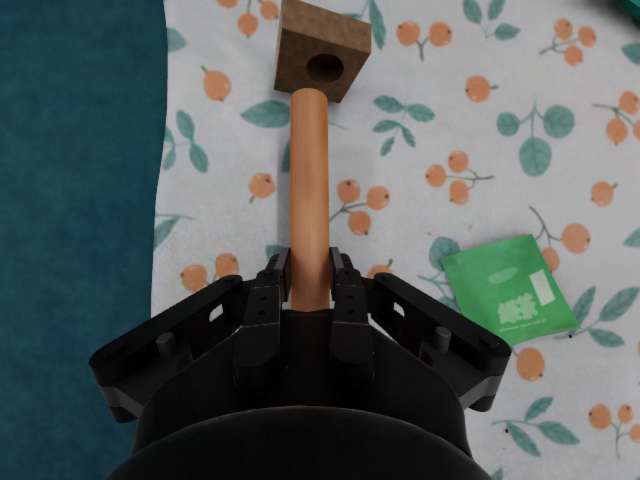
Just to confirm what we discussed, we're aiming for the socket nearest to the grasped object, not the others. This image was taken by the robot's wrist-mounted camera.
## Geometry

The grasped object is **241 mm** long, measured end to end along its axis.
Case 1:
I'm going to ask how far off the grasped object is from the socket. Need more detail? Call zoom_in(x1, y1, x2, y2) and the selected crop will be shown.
zoom_in(220, 0, 450, 230)
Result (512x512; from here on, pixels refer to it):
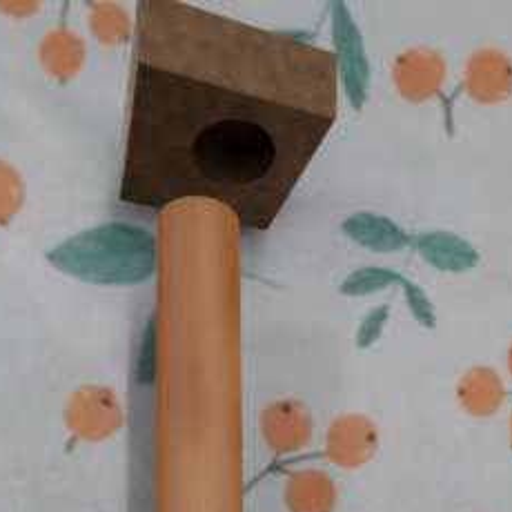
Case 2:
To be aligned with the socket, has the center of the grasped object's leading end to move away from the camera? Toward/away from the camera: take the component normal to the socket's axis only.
yes
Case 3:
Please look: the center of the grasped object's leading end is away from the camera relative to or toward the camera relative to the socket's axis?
toward
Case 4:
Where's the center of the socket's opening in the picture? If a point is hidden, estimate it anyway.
(233, 154)
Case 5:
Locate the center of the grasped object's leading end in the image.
(198, 221)
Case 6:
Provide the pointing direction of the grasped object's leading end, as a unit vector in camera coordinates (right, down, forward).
[-0.01, -1.00, 0.01]
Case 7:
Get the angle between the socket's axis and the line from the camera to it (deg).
51°
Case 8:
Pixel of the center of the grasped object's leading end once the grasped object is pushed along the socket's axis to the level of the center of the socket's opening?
(198, 146)
